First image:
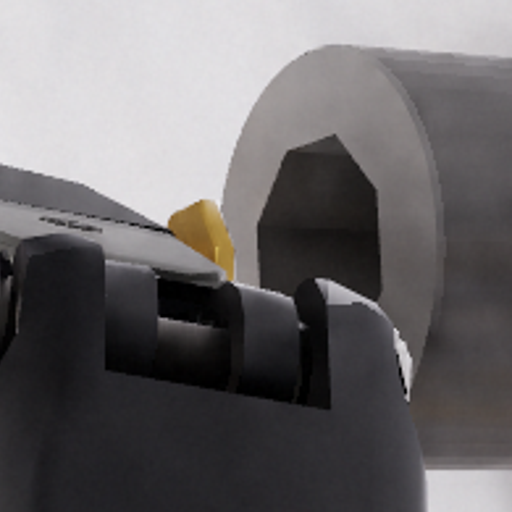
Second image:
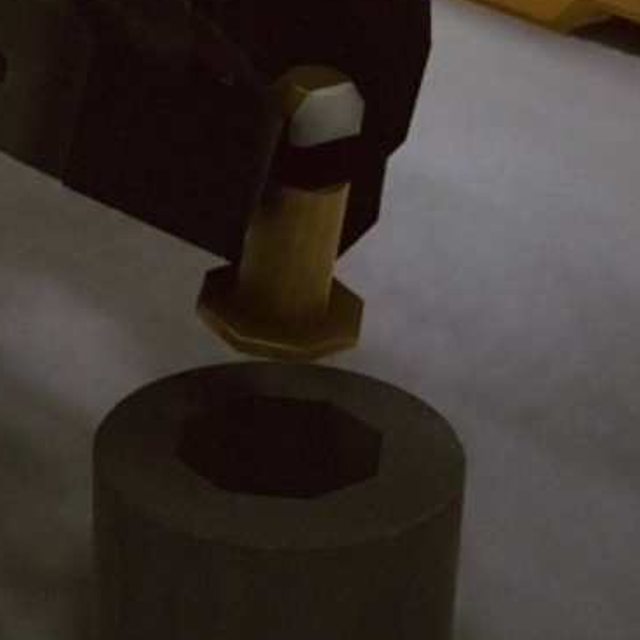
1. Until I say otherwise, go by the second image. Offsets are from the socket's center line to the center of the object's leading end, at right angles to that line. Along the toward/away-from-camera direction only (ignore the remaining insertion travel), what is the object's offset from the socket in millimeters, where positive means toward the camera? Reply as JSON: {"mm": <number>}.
{"mm": -5}
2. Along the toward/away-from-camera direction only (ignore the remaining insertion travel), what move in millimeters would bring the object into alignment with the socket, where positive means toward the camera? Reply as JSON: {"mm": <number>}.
{"mm": 5}
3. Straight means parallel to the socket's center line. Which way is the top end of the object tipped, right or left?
It's tipped right.
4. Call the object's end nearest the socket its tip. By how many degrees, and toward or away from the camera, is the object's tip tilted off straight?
6 degrees, away from the camera.
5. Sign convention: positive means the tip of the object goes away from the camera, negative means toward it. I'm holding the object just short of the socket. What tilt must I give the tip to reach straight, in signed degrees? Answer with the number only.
-6
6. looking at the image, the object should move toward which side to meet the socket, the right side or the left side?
the right side
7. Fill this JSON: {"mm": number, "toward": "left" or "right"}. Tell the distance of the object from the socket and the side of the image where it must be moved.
{"mm": 1, "toward": "right"}
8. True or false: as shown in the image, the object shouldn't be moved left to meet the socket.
True
